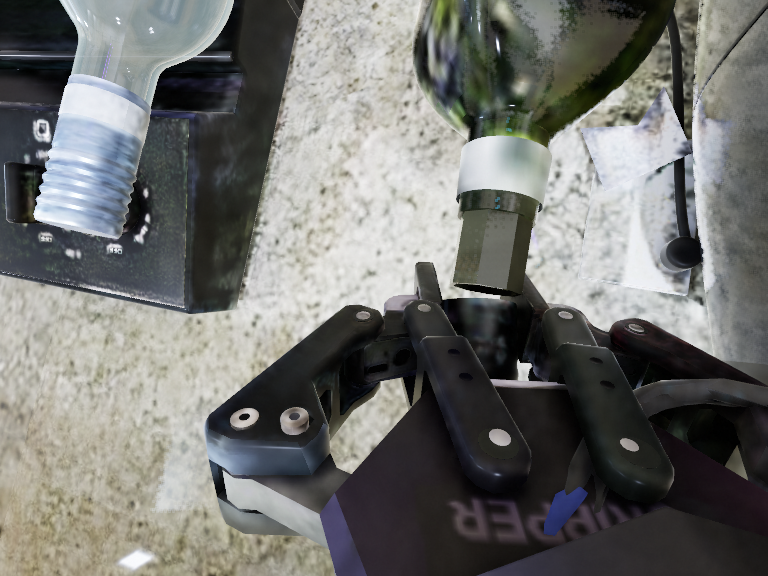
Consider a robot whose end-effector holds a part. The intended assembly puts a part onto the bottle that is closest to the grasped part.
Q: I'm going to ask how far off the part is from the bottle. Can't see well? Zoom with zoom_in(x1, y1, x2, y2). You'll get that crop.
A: zoom_in(390, 210, 560, 380)
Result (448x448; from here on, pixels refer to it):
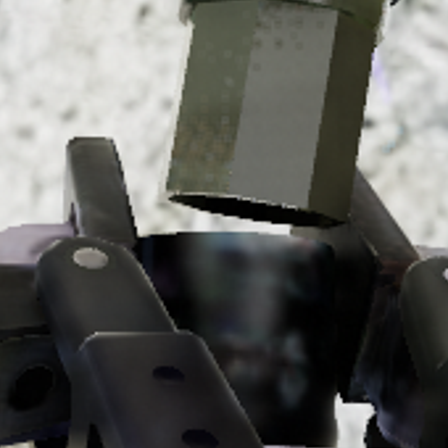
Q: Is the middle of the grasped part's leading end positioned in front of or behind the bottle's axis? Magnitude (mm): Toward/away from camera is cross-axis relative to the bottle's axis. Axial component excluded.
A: Unclear from this view: probably between 6.0 mm behind and 18.0 mm behind. I'd look again from closer, or from another side.
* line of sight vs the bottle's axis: 83.1°
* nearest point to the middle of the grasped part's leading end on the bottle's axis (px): (242, 249)
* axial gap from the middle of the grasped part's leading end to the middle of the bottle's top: 5.4 mm
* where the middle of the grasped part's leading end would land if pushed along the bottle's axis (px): (226, 214)
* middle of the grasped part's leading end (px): (220, 251)
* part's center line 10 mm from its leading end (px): (221, 321)
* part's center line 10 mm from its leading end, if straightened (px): (209, 320)
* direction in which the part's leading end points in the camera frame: [0.04, -0.98, 0.20]
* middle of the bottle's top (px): (248, 210)
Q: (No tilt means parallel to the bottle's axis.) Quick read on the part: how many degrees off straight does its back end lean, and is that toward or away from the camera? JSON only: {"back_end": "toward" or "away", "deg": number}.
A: {"back_end": "toward", "deg": 5.1}
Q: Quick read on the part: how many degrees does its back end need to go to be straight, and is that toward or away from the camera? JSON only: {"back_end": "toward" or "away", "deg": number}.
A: {"back_end": "away", "deg": 5.1}
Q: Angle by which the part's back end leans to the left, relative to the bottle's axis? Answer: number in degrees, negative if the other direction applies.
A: -9.3
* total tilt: 10.6°
